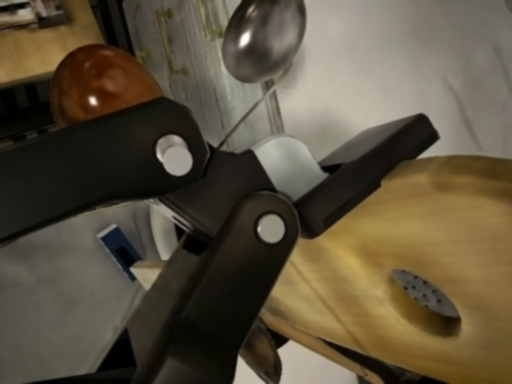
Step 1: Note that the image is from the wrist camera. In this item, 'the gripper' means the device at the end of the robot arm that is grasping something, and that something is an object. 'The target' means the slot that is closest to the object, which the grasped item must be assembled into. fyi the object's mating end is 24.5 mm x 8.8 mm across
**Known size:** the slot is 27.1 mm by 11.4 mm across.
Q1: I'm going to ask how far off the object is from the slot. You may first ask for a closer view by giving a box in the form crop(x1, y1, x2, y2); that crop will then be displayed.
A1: crop(80, 210, 180, 310)
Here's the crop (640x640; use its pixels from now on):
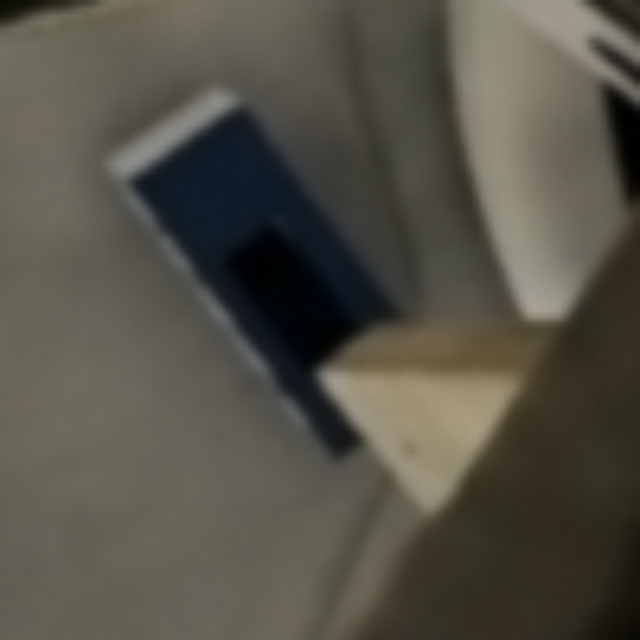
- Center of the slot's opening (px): (299, 304)
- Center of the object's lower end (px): (399, 424)
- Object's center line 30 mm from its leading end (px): (465, 423)
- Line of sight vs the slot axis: 11°
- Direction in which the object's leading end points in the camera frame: [-0.49, 0.18, 0.85]

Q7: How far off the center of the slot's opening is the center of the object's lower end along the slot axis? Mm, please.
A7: Hard to tell when looking along the axis: roughly 101 to 147 mm. A side view would help.
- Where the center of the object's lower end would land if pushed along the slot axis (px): (265, 299)
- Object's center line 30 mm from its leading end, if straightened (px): (448, 469)

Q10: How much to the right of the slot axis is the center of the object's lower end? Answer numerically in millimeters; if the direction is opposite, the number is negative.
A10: -5

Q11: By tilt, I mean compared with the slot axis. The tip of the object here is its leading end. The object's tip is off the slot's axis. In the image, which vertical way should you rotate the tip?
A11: Up

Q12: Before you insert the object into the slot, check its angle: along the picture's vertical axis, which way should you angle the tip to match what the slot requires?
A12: Up

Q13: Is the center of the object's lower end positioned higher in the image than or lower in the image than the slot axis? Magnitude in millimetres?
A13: Higher, 1 mm

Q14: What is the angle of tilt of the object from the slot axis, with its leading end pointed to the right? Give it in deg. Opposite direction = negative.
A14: -4

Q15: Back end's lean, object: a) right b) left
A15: a
